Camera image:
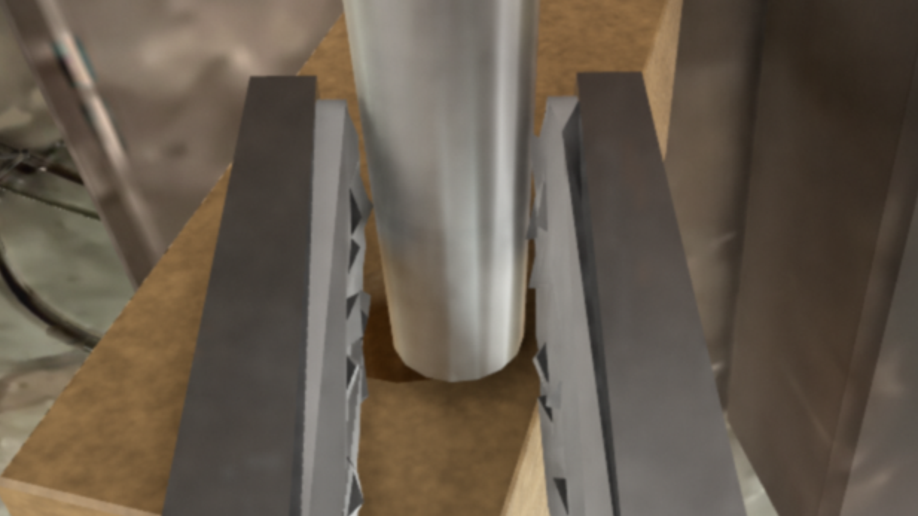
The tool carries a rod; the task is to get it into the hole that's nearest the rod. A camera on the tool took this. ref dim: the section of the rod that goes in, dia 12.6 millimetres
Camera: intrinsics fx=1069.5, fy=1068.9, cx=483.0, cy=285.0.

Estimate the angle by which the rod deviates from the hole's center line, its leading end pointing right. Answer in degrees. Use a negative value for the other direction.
-1
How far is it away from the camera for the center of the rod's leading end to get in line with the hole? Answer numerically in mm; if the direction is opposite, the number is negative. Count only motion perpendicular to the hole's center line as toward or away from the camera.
+5.7
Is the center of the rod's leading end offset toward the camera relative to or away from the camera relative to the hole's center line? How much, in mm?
Toward, 5.7 mm
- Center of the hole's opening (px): [408, 319]
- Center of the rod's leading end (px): [458, 344]
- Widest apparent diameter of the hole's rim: 168 px
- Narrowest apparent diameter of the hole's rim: 118 px
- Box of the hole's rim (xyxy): [325, 262, 493, 383]
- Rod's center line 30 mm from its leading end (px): [443, 36]
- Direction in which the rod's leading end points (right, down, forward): [0.02, 0.73, 0.69]
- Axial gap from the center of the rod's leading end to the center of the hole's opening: 2.1 mm
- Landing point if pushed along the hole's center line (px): [459, 361]
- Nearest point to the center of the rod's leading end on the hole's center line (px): [407, 303]
